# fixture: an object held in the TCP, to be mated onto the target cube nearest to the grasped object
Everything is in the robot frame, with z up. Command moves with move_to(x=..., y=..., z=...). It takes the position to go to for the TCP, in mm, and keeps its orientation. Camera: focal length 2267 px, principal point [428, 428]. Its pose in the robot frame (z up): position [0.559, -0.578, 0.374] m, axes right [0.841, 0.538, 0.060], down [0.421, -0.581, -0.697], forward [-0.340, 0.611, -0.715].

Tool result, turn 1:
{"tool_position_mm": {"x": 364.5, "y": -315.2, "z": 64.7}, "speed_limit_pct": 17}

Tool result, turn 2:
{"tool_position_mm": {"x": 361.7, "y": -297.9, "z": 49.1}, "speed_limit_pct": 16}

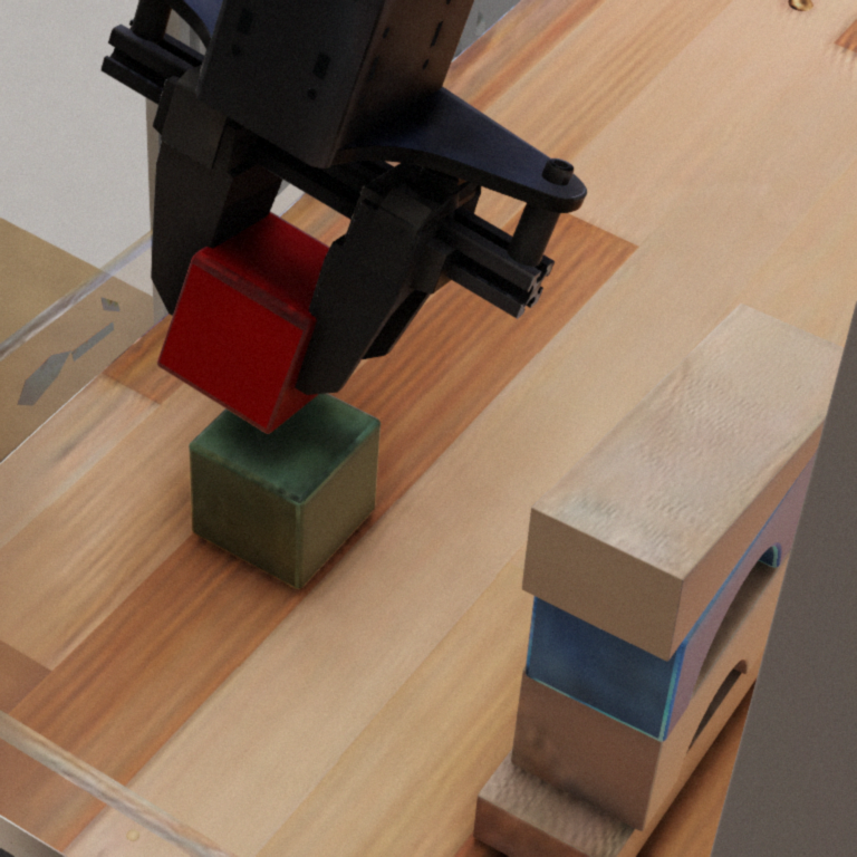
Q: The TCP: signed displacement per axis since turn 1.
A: {"x": -2.8, "y": 17.3, "z": -15.6}
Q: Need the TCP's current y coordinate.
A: -297.9
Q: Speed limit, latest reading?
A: 16%
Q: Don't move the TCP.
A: move_to(x=361.7, y=-297.9, z=49.1)
